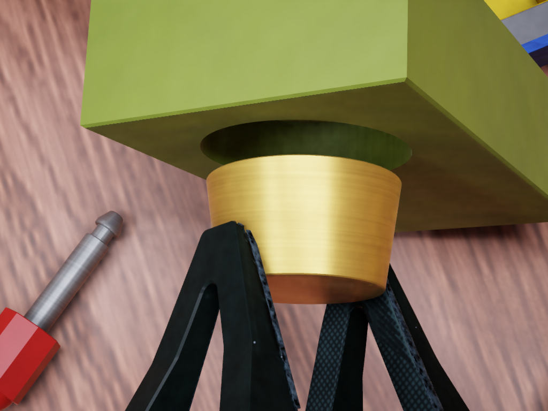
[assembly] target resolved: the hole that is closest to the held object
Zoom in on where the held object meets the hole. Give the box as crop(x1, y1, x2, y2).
crop(150, 50, 490, 390)
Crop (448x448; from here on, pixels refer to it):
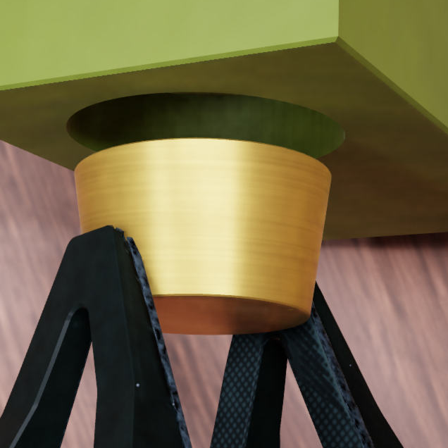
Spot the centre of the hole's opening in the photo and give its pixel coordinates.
[205, 134]
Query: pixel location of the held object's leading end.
[202, 176]
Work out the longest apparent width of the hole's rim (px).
278 px
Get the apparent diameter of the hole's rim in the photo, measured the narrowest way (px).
77 px
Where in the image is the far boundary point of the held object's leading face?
[201, 209]
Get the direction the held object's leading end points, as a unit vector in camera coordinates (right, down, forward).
[0.02, -0.97, 0.26]
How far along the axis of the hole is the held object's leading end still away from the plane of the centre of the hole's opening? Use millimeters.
9 mm
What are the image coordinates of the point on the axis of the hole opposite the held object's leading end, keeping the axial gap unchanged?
[203, 176]
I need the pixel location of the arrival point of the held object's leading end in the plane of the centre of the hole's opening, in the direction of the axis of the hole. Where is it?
[204, 134]
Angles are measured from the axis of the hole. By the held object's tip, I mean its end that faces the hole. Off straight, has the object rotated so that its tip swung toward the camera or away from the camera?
Away from the camera
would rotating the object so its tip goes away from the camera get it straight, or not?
no
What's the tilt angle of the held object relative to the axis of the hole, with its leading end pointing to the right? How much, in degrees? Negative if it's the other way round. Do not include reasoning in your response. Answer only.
-1
